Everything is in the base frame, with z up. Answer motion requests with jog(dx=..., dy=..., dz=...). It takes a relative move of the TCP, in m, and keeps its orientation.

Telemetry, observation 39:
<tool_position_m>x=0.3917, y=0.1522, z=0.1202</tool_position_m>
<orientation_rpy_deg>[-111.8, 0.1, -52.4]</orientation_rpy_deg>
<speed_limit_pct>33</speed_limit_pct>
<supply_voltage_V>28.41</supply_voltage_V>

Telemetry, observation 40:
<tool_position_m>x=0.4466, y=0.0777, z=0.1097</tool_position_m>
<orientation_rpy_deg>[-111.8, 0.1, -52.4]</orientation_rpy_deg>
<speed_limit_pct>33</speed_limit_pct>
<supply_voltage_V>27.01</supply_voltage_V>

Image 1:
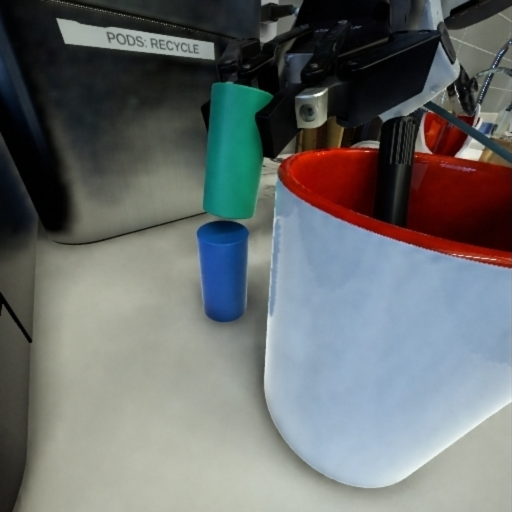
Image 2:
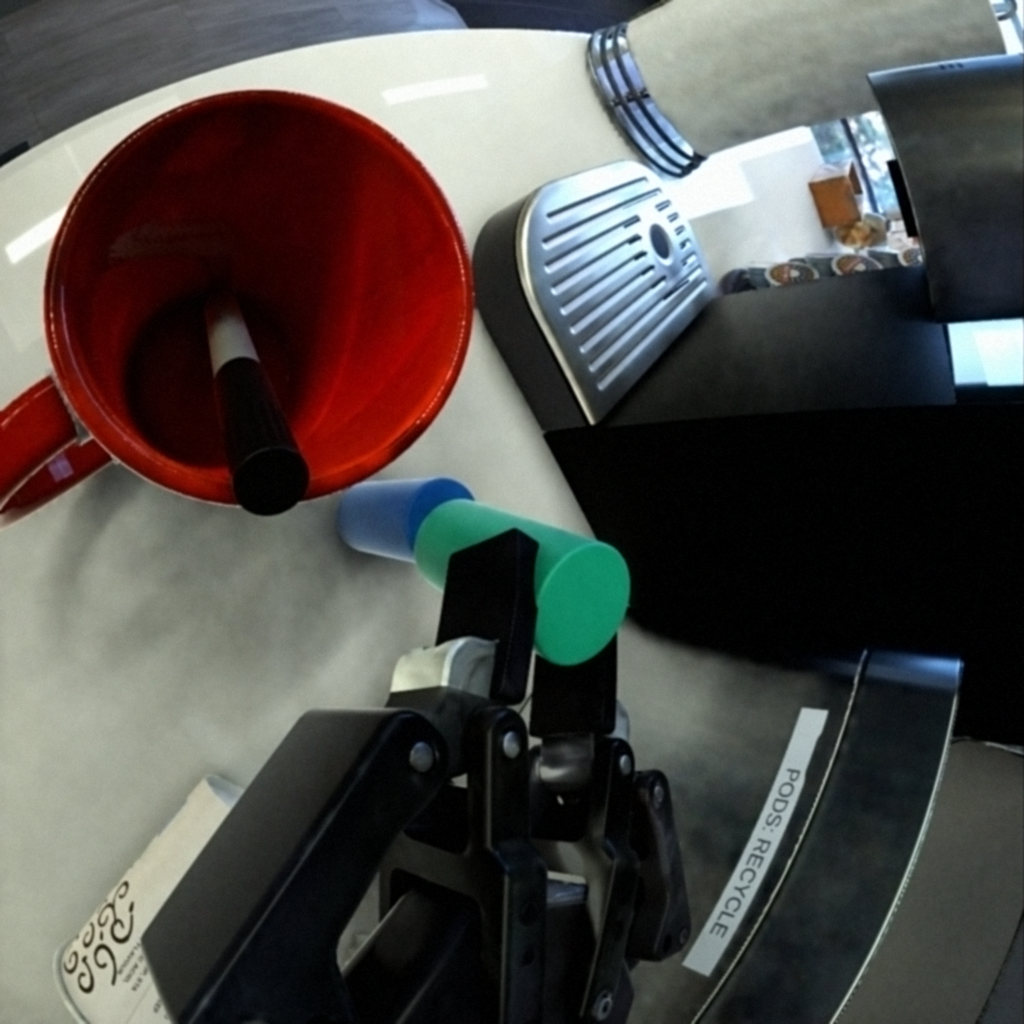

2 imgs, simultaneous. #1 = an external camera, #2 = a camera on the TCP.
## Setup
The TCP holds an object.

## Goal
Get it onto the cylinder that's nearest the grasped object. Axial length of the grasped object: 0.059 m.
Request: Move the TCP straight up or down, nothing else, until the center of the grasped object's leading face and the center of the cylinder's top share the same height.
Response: jog(dx=0.0000, dy=0.0000, dz=-0.0095)
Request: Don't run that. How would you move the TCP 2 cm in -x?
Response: jog(dx=-0.0200, dy=0.0000, dz=0.0000)
